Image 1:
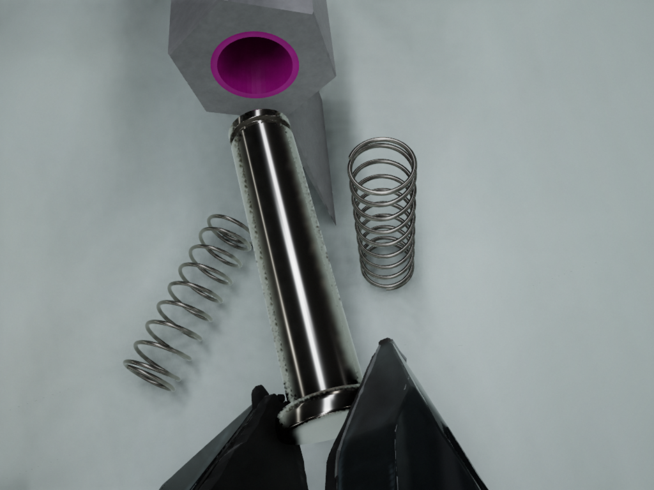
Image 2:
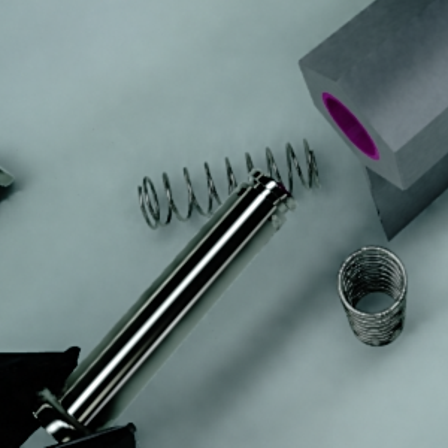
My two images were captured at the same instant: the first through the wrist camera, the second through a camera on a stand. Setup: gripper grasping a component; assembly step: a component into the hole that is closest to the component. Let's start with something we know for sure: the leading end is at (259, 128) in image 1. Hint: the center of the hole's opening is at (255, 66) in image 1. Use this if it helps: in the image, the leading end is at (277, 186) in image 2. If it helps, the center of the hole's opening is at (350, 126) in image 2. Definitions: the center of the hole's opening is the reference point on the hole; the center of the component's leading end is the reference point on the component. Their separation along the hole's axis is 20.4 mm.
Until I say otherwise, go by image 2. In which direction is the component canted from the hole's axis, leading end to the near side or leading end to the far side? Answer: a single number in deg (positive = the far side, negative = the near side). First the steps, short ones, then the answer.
If it were straight, the component would be seen about 84° from end-on
It's seen about 83° from end-on
Its rear end leans 84 - 83 = 1° to the near side, so its leading end points to the far side
Answer: 1
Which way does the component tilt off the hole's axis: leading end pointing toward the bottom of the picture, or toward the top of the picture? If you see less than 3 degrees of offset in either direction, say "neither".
Up
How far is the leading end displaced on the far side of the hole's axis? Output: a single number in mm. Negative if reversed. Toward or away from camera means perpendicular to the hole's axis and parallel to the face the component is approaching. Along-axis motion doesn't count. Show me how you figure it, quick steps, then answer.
Image 2: leading end at (277, 186), hole at (350, 126)
Image 1: leading end at (259, 128), hole at (255, 66)
Let g be the gap along the axis, d the offset away from image 2's camera, and s the offset downward in image 2
s ≈ -0.3 mm
In image 2 it looks 19.1 mm out along the axis: 0.98 g + 0.22 d = 19.1
In image 1 it looks 11.4 mm out along the axis: 0.68 g + 0.72 d + 0.12 s = 11.4
Solving: g = 20.2 mm, d = -3.2 mm
Answer: -3.2
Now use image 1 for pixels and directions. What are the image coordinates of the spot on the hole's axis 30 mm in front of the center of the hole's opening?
(259, 179)
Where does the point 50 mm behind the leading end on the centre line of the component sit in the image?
(321, 374)
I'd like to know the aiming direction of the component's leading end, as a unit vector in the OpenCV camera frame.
[-0.24, -0.84, 0.48]
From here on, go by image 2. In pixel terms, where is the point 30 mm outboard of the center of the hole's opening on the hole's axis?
(240, 218)
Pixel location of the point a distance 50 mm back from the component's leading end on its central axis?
(97, 392)
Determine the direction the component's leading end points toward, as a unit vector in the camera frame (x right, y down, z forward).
[0.63, -0.72, 0.29]
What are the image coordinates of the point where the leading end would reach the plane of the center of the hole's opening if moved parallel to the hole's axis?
(352, 123)
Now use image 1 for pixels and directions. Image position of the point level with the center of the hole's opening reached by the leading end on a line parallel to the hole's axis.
(255, 54)
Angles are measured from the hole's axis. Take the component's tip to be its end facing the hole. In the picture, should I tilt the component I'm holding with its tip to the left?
No
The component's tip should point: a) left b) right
b
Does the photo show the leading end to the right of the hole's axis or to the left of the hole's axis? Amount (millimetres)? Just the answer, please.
Right, 0.3 mm
